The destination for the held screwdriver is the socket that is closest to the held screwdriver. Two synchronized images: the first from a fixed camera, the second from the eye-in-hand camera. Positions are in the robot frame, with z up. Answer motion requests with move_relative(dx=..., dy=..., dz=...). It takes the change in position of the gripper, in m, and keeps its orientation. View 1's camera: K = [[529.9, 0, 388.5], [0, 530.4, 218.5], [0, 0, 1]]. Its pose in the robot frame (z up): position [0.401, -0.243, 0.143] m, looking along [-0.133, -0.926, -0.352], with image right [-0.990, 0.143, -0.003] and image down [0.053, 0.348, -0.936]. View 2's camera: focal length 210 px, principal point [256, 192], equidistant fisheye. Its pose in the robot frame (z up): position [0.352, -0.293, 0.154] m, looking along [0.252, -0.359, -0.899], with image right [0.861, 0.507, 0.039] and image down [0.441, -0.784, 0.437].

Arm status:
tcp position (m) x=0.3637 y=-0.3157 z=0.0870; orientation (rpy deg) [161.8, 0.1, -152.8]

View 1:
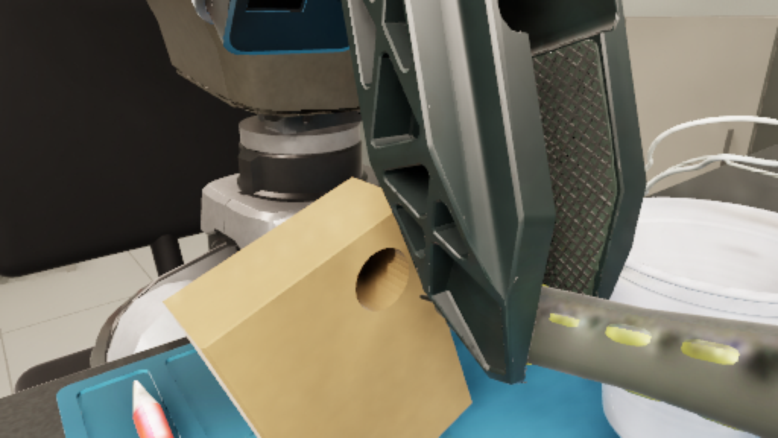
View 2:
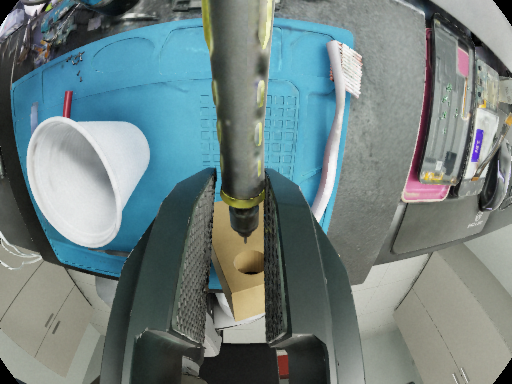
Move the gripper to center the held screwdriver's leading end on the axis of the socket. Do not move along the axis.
move_relative(dx=0.0019, dy=0.0011, dz=0.0006)
